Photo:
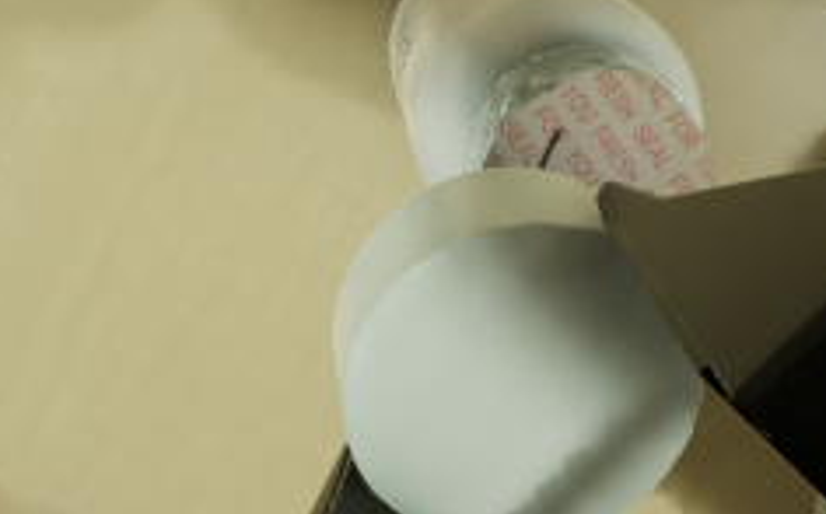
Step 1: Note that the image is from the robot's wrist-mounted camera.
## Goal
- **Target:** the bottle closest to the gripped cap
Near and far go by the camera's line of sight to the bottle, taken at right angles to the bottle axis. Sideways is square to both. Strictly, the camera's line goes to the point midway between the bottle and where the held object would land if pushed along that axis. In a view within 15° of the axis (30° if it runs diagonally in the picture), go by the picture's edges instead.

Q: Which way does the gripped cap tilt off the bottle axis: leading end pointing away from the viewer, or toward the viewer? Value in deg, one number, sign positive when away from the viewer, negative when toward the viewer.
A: -1
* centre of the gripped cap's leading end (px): (501, 322)
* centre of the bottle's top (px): (602, 190)
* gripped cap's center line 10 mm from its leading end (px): (515, 363)
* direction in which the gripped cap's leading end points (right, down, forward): [-0.12, -0.24, 0.96]
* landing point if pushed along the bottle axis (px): (475, 249)
